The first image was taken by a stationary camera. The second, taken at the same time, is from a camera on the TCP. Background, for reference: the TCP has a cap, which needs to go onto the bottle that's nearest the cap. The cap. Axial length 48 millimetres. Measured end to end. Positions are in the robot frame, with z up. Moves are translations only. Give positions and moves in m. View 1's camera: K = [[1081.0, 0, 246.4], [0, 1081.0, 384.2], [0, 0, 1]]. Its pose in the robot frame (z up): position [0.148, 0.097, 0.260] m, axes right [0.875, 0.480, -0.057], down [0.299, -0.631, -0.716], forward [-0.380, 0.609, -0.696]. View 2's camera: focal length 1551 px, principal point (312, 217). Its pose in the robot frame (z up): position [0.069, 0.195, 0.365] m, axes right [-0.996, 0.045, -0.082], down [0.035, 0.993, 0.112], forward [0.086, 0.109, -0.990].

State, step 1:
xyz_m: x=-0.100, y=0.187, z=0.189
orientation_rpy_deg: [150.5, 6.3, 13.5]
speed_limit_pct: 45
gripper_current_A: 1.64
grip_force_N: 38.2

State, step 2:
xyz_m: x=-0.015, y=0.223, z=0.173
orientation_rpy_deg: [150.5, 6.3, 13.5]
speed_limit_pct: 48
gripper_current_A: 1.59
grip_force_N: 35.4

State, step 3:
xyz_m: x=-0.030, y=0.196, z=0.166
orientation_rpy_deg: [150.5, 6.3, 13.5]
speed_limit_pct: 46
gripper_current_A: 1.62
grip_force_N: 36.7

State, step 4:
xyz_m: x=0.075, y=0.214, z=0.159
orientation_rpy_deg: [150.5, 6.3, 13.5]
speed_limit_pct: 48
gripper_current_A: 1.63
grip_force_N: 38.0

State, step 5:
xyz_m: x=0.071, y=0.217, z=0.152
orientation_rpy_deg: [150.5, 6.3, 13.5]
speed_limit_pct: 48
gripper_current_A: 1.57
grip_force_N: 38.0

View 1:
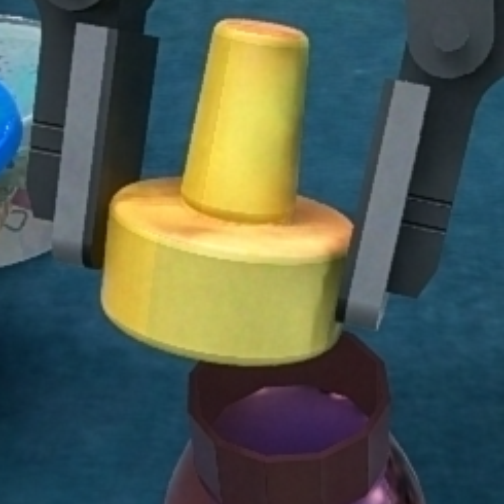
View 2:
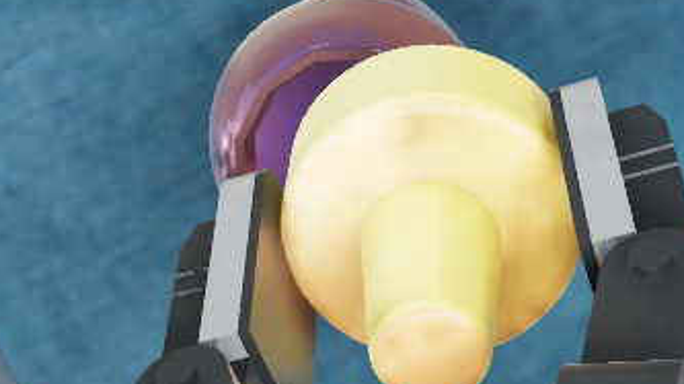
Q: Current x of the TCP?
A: 0.071 m
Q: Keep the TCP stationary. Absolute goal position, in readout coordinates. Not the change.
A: x=0.071, y=0.217, z=0.152
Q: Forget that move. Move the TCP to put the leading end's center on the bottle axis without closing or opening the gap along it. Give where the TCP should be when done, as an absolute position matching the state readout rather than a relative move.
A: x=0.084, y=0.216, z=0.152
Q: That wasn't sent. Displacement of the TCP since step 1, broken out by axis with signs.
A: x=0.171, y=0.030, z=-0.037
